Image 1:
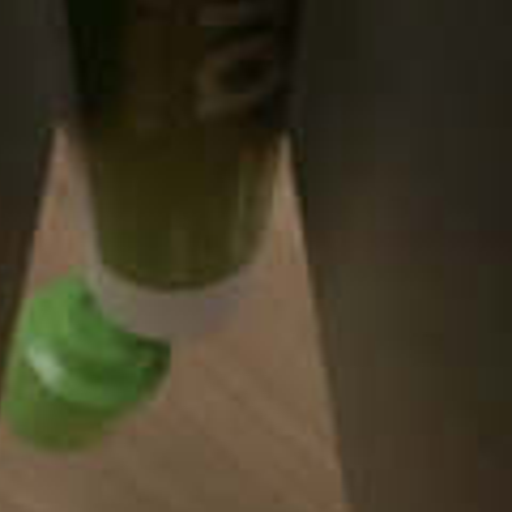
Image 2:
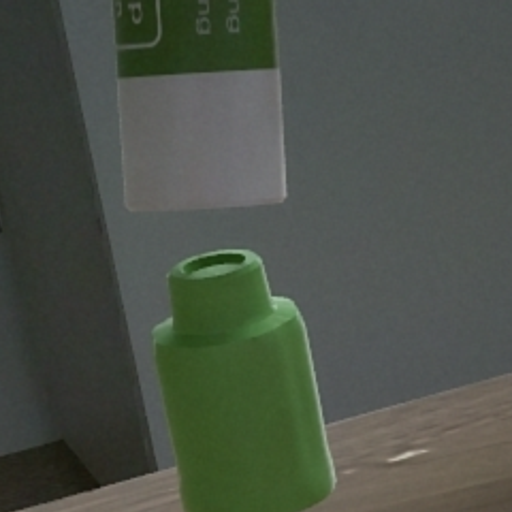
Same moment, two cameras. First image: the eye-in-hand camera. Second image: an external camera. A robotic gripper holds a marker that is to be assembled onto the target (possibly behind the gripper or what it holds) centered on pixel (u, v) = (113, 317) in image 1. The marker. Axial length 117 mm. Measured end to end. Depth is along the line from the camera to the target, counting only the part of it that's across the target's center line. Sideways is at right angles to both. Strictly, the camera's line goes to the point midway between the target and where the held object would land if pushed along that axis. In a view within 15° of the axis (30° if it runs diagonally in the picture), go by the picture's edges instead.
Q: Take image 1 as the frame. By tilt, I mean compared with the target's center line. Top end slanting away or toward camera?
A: toward
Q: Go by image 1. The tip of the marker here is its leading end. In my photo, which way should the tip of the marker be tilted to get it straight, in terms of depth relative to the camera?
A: Toward the camera
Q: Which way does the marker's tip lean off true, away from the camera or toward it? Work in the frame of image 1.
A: Away
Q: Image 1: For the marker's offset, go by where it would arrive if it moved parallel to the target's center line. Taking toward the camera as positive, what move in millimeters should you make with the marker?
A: 4.9 mm
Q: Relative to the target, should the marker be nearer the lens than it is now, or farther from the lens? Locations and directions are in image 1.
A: Nearer
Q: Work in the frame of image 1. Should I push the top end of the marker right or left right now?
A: Right
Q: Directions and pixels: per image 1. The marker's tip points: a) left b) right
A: b
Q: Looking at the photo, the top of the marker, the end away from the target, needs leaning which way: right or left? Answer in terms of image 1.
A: right
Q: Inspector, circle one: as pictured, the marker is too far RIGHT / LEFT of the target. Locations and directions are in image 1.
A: Right
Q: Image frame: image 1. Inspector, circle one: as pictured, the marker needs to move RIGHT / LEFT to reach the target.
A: Left
